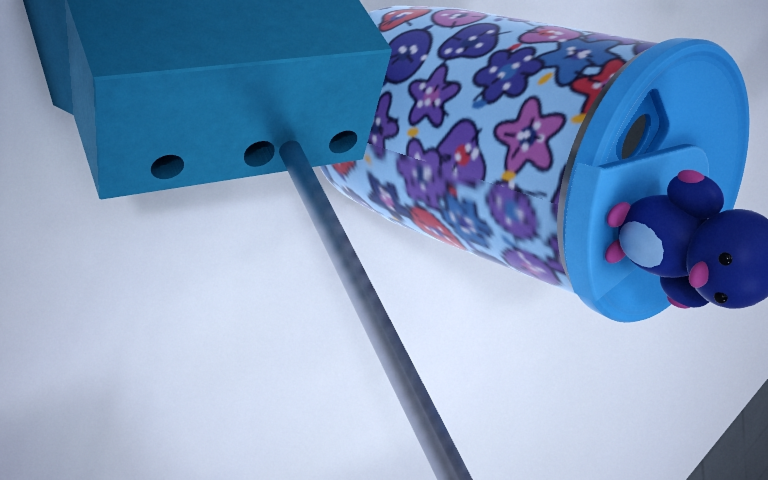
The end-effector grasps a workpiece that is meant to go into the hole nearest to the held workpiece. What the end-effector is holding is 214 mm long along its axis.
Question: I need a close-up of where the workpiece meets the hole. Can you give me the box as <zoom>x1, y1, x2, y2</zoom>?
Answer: <zoom>230, 70, 380, 220</zoom>
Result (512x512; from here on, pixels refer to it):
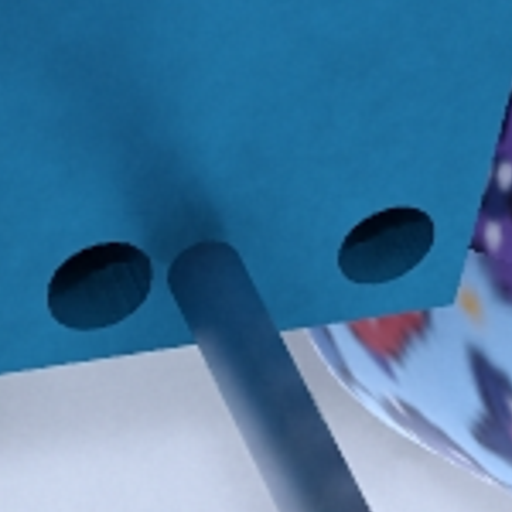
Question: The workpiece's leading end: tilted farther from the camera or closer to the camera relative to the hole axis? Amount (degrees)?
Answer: Farther, 9 degrees
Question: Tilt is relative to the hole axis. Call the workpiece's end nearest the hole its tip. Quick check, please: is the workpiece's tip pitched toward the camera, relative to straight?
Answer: No
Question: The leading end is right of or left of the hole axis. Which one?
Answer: Right
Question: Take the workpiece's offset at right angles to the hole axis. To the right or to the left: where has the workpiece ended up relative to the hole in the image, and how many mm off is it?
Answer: To the right, 7.8 mm
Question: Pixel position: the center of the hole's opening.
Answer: [100, 286]
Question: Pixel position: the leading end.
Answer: [203, 270]
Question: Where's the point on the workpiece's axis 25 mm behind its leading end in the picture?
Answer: [308, 470]
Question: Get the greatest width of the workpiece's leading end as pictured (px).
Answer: 77 px
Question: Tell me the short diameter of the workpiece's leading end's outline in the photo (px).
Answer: 60 px
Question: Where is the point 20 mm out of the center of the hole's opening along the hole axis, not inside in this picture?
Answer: [187, 470]
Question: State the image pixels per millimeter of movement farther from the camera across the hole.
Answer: 8.7
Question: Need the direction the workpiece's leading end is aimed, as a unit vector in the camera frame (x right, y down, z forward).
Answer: [-0.38, -0.64, 0.67]
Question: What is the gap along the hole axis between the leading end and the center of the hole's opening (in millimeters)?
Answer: 3.1 mm
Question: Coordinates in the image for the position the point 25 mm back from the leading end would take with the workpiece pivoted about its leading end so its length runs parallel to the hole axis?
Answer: [320, 503]
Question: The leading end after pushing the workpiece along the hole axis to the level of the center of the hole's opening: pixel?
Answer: [190, 243]
